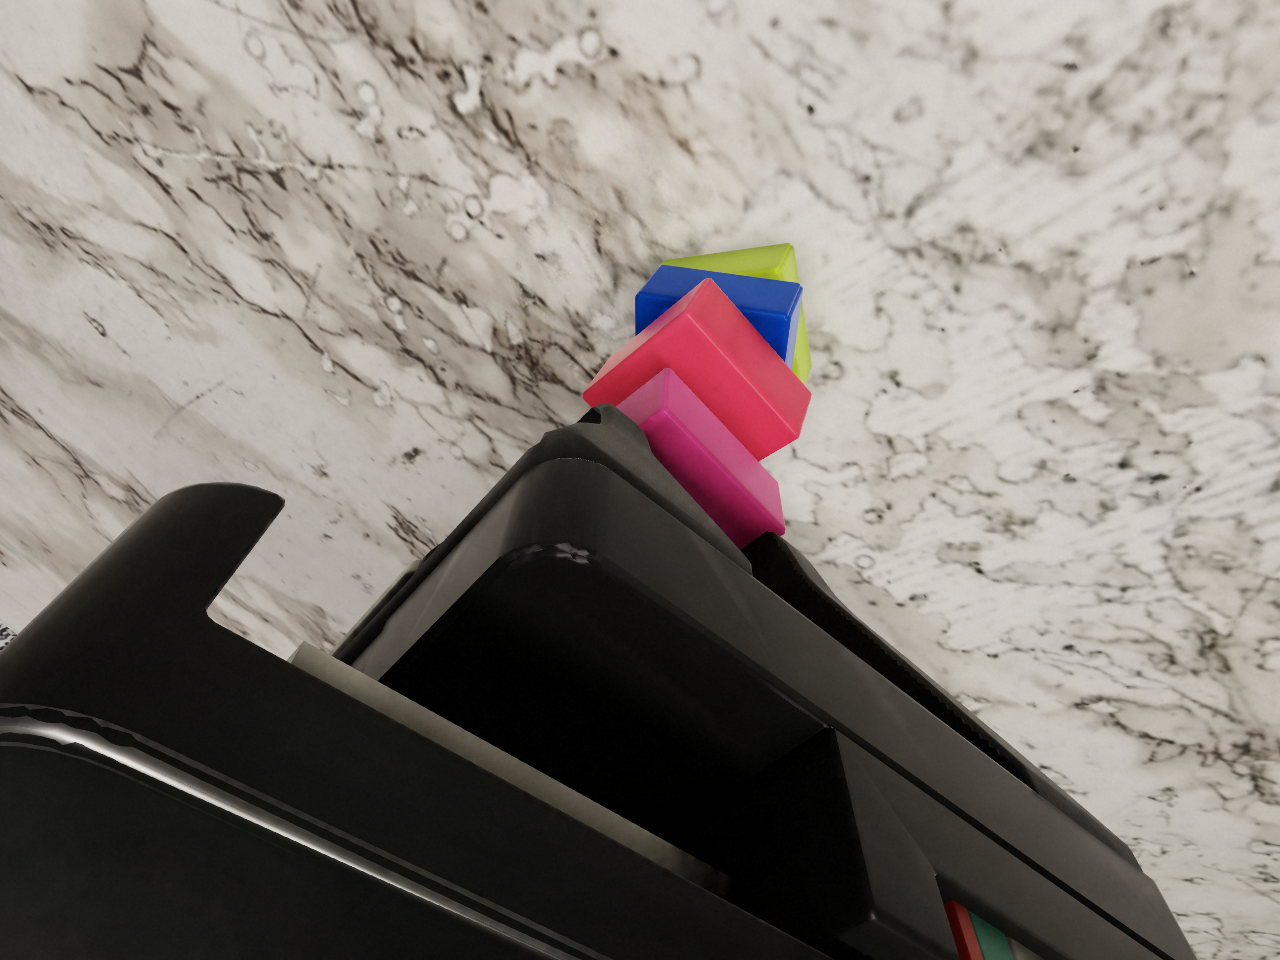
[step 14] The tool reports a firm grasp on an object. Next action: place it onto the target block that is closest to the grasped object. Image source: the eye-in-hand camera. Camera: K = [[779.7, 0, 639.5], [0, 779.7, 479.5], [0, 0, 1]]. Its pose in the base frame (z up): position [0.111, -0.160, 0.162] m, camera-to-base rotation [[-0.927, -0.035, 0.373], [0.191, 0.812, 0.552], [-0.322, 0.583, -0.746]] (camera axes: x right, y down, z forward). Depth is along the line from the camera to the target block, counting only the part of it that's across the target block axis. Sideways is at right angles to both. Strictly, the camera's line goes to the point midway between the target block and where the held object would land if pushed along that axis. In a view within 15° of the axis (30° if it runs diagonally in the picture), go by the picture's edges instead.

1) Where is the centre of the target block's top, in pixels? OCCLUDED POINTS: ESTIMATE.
(685, 417)
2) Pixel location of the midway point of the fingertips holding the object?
(654, 491)
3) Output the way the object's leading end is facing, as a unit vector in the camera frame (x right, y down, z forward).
[0.06, -0.55, 0.83]
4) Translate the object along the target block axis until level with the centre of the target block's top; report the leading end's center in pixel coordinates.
(678, 437)
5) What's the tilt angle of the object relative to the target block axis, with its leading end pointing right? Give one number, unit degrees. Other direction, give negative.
-13
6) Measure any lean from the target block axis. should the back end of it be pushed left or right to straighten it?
left
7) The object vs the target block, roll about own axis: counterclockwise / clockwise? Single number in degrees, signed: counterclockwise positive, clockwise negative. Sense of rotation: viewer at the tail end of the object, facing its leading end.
-3
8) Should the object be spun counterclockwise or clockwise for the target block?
Counterclockwise
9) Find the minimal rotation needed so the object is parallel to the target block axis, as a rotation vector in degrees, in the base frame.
[-1, 16, 0]
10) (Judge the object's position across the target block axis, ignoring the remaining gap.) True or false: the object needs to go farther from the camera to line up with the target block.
False
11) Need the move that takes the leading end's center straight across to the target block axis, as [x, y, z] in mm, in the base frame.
[-2.2, -4.4, 0.0]
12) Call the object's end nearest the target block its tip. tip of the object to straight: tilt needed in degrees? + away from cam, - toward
-10°
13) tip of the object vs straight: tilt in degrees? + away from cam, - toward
+10°
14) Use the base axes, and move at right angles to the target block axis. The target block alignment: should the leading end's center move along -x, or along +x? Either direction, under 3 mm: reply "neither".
neither
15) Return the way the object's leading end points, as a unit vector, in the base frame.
[0.27, 0.02, -0.96]
